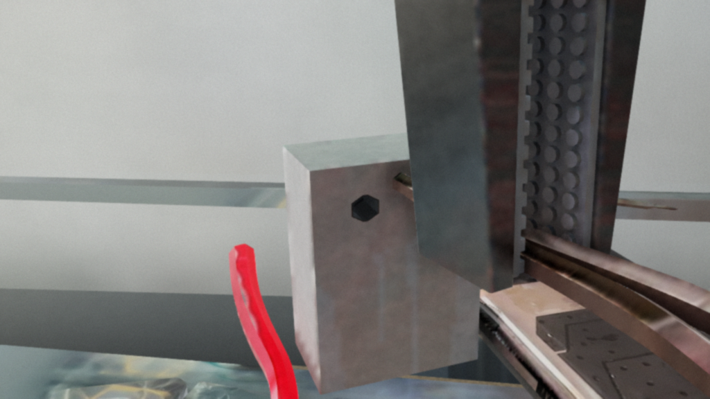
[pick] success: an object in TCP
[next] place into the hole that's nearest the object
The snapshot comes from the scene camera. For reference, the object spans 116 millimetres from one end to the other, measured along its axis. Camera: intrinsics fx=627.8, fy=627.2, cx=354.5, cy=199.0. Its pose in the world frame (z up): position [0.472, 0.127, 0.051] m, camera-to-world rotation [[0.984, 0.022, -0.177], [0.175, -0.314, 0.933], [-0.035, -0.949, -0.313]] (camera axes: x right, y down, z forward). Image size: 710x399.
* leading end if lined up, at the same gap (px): (367, 210)
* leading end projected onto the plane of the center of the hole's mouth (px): (398, 180)
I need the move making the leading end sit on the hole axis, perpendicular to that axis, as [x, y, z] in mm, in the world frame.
[-8.1, -4.4, -6.2]
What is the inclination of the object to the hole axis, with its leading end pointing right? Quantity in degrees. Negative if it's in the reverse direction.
-7
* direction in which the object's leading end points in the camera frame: [-0.43, -0.28, 0.86]
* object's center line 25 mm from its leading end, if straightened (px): (444, 211)
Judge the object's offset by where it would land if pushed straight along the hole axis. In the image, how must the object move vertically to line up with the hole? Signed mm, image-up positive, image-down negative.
-6.6 mm
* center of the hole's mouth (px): (365, 208)
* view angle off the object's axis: 34°
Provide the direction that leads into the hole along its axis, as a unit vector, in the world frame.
[-0.48, 0.88, 0.00]
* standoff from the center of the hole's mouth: 1.5 mm
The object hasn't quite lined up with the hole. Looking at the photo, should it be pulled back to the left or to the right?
It should be pulled back to the left.
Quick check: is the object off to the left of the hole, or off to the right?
It's off to the right.
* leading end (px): (400, 182)
